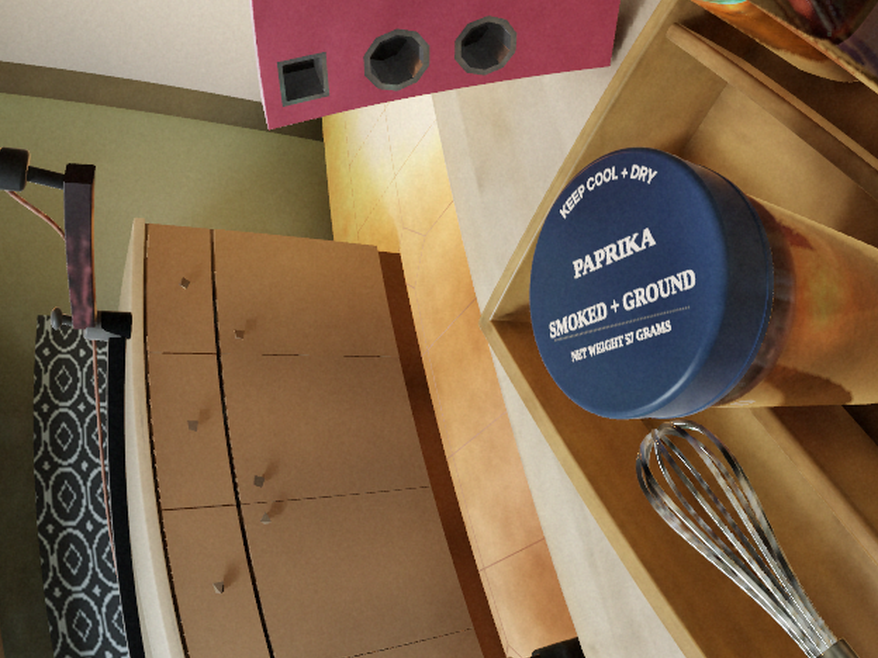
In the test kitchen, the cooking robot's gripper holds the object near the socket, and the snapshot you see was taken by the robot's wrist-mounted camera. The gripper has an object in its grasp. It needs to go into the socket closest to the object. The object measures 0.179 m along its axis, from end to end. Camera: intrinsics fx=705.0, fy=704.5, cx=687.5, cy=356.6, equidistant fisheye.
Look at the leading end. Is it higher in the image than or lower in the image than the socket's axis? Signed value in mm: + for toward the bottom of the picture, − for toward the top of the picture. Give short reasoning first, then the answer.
Leading end at [656, 430], socket at [397, 60]
Gap along the axis ≈ 190.5 mm
Pushed straight in, it lands at [396, 54]
Its miss has a component of 5.6 px toward the top of the picture
Scale that way ≈ 2.25 px/mm
Offset = 5.6 / 2.25 = 2.5 mm
=> -2.5
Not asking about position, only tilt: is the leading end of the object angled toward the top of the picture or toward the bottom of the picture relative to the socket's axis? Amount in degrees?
Up, 4°
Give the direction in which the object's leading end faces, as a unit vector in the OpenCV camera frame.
[-0.57, -0.70, 0.42]
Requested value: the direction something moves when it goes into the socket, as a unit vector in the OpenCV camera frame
[-0.55, -0.68, 0.49]
